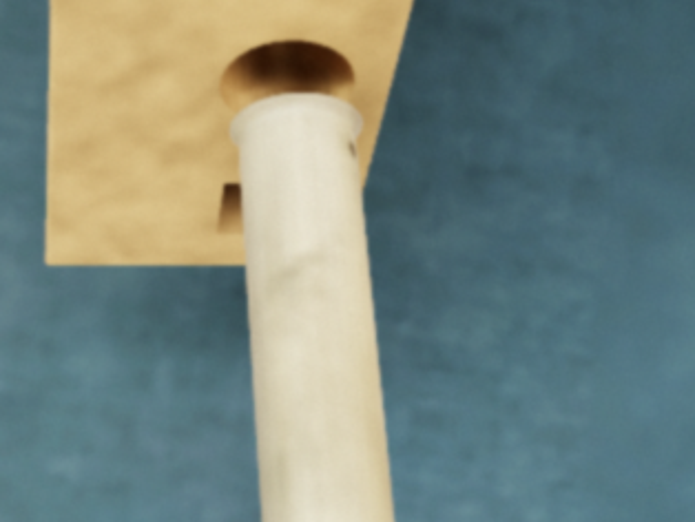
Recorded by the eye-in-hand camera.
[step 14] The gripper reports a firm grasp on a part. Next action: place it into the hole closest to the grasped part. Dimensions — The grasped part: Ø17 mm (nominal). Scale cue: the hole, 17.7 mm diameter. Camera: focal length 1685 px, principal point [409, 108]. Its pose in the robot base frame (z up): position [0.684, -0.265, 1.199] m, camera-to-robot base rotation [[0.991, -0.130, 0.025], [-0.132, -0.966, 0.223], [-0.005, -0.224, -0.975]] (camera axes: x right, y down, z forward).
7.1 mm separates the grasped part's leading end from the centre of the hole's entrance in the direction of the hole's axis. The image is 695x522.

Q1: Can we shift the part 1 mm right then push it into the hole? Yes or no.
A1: No. That move goes the wrong way. Swing the part's back end 6.8 degrees closer to the camera, pivoting on its leading end. Shift the part 1 mm left. Then slide it straight in.

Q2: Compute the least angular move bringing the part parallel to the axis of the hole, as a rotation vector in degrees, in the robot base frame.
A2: [-7, 1, 1]

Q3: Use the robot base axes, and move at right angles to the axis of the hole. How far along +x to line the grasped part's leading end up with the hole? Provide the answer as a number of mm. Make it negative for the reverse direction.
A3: -1

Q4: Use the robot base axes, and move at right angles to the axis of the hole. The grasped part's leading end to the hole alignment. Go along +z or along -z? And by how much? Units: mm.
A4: 0 mm

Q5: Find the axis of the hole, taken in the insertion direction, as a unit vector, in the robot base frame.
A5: [0.00, 0.91, -0.42]

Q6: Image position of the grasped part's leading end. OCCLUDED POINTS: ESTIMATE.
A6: [296, 127]

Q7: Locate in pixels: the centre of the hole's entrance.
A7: [287, 84]

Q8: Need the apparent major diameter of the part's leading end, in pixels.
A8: 133

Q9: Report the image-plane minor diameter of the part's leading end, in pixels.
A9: 68

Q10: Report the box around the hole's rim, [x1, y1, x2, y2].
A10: [219, 40, 354, 125]

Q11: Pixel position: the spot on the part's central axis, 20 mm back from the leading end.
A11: [306, 267]

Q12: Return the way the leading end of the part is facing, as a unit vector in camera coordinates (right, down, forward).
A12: [-0.10, -0.85, 0.52]

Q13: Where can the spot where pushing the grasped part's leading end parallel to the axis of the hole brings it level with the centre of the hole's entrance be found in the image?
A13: [291, 85]

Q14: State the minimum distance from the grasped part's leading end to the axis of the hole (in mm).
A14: 1
